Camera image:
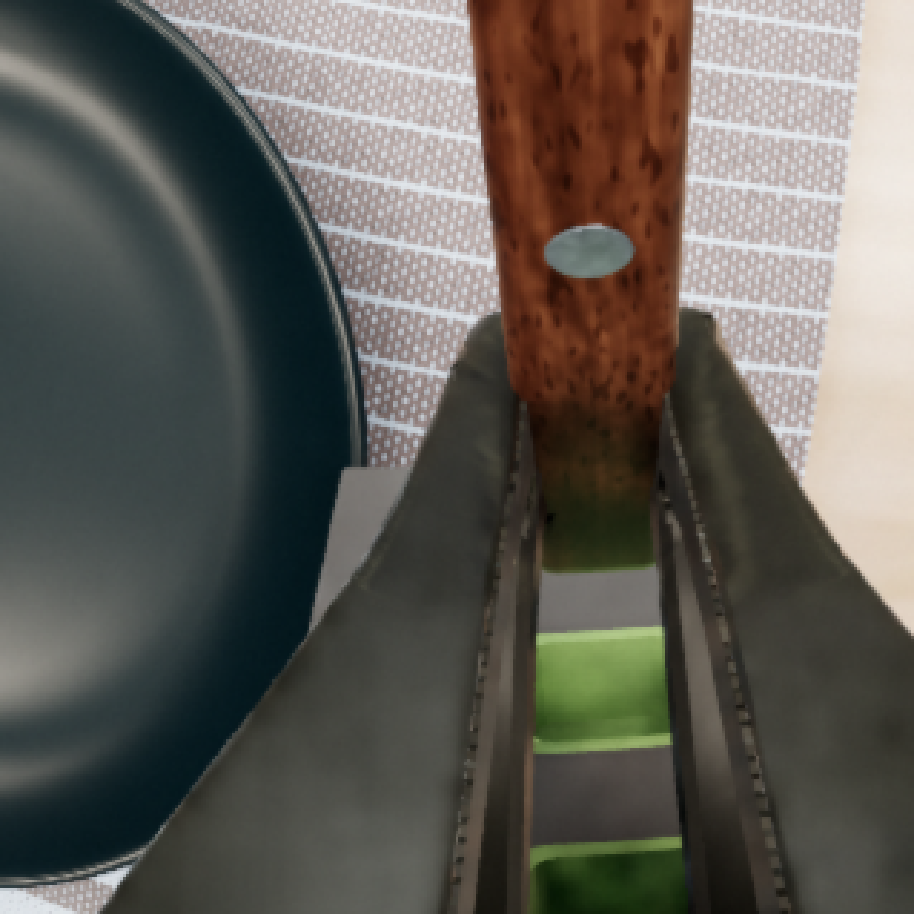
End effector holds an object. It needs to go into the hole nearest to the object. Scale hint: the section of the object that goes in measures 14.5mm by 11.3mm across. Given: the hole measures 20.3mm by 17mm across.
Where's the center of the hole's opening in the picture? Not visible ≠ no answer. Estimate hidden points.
(605, 687)

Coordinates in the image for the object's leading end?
(597, 534)

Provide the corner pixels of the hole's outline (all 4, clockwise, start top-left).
(520, 643), (680, 633), (697, 731), (522, 743)

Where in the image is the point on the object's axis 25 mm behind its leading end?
(594, 440)

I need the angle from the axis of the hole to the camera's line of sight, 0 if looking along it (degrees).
40

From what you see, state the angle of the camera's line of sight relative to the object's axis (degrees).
21

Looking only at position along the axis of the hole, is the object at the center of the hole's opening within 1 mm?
No

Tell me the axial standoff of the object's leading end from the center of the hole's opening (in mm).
25.3

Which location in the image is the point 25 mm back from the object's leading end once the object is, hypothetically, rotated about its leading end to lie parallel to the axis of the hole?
(588, 352)

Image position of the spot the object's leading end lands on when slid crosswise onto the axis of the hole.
(598, 544)

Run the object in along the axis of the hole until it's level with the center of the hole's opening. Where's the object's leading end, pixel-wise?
(603, 677)

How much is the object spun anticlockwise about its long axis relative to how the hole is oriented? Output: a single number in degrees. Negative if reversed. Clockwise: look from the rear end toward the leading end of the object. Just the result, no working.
-1

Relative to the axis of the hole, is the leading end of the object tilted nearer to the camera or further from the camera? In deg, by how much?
27° further

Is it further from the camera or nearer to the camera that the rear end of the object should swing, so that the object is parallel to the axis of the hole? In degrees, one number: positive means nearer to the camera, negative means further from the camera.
-27

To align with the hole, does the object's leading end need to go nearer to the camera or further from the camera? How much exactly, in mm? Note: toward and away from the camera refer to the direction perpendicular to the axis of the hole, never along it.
1.8 mm nearer

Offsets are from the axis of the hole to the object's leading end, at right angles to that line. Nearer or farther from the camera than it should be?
farther
